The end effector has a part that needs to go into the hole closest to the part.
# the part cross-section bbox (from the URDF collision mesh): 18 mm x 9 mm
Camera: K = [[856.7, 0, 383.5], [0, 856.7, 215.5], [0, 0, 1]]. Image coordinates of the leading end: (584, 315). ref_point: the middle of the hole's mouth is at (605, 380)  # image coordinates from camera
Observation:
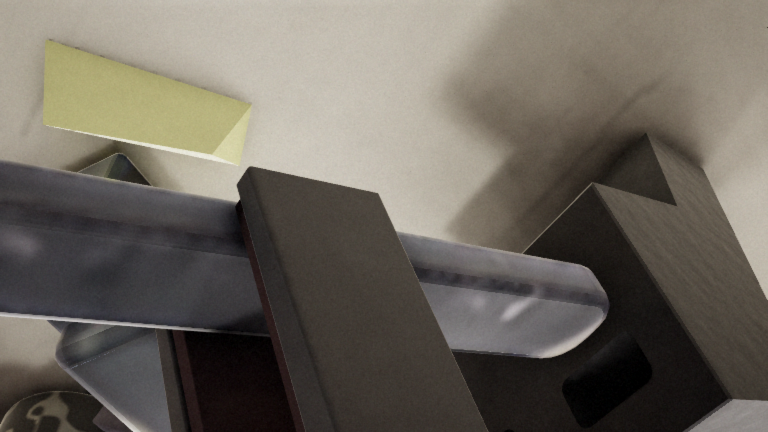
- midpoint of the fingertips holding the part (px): (265, 257)
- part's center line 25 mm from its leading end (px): (486, 302)
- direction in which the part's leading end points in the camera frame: [0.78, 0.15, 0.60]
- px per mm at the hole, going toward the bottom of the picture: 5.5
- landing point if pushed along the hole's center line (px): (604, 317)
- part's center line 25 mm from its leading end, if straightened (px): (487, 302)

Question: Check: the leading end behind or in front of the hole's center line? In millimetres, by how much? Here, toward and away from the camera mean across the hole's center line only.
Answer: behind, 1 mm

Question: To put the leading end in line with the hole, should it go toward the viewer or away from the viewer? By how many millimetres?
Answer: toward, 1 mm

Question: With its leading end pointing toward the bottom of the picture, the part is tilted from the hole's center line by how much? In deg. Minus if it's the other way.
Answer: 0

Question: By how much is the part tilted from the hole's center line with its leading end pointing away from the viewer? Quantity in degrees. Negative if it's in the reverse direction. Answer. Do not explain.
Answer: -1

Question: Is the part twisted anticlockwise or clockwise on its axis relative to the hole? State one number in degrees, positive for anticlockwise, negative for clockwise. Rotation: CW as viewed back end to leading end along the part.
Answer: 2

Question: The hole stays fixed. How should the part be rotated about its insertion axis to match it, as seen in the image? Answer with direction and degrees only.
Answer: clockwise 2 degrees
